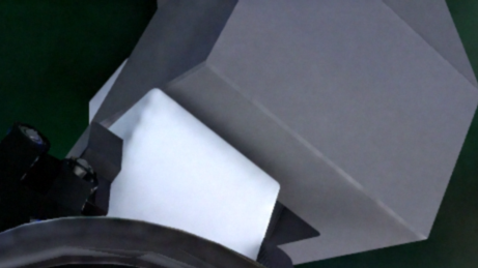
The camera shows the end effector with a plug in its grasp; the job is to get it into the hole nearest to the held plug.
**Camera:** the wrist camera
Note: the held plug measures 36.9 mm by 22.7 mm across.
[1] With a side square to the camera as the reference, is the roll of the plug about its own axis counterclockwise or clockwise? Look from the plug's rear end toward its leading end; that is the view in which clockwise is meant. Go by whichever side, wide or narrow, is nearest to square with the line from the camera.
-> Clockwise
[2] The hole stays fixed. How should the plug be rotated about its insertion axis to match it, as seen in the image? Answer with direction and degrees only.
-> clockwise 2 degrees
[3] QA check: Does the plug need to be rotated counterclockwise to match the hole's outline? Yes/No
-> No
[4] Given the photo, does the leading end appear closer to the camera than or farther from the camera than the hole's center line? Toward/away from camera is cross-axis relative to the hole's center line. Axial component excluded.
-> Closer
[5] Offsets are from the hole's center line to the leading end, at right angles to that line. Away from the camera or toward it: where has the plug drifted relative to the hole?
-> Toward it
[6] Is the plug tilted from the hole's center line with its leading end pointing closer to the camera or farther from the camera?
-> Farther
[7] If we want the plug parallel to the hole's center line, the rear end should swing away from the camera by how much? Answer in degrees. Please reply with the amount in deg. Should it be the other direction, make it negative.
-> 16
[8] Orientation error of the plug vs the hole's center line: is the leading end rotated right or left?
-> Left
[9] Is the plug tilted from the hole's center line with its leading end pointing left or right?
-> Left
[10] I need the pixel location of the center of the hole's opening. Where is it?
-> [234, 199]
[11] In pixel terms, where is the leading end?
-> [191, 158]
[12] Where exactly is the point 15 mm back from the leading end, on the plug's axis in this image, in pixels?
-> [172, 205]
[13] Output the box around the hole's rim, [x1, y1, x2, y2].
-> [148, 140, 323, 248]
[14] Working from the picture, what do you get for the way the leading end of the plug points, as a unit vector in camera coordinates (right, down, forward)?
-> [0.27, -0.73, 0.63]
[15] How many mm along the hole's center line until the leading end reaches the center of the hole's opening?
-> 4.5 mm
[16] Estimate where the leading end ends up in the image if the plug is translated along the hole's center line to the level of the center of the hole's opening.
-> [199, 142]
